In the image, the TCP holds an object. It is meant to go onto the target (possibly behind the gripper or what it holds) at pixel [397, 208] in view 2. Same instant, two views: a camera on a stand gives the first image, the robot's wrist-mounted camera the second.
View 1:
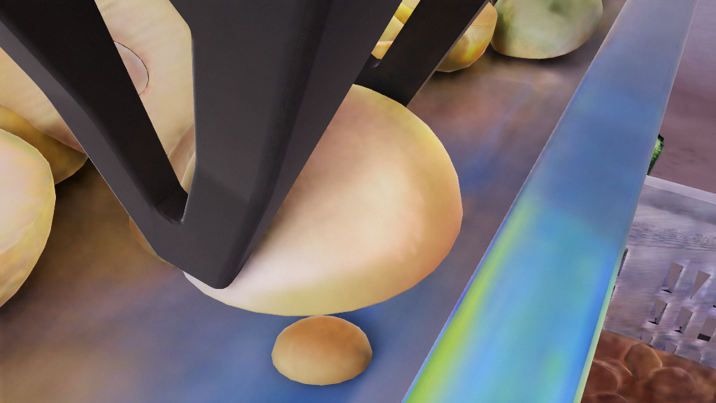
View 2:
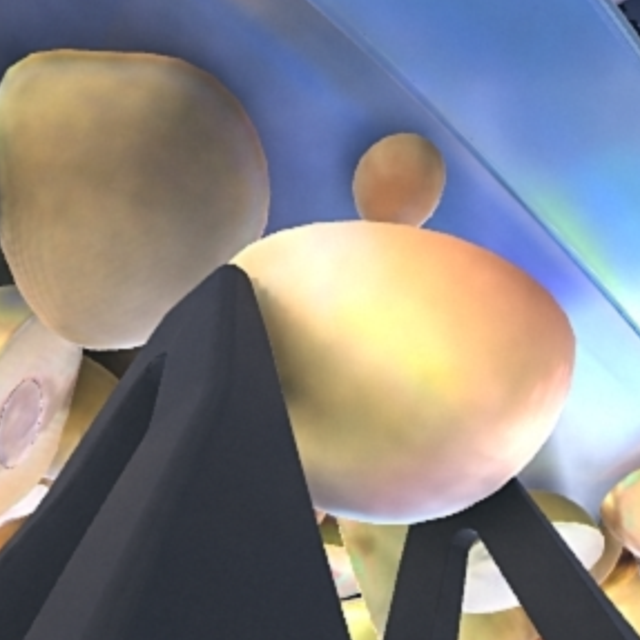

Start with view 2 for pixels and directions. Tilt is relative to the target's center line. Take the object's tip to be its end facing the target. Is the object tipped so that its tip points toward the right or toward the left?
Its tip points toward the right.

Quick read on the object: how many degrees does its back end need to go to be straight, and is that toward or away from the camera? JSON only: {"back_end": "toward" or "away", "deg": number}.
{"back_end": "toward", "deg": 6}

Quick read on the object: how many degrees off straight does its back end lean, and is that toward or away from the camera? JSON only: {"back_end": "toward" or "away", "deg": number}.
{"back_end": "away", "deg": 6}

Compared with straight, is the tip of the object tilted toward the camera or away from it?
The tip is tilted 6° toward the camera.
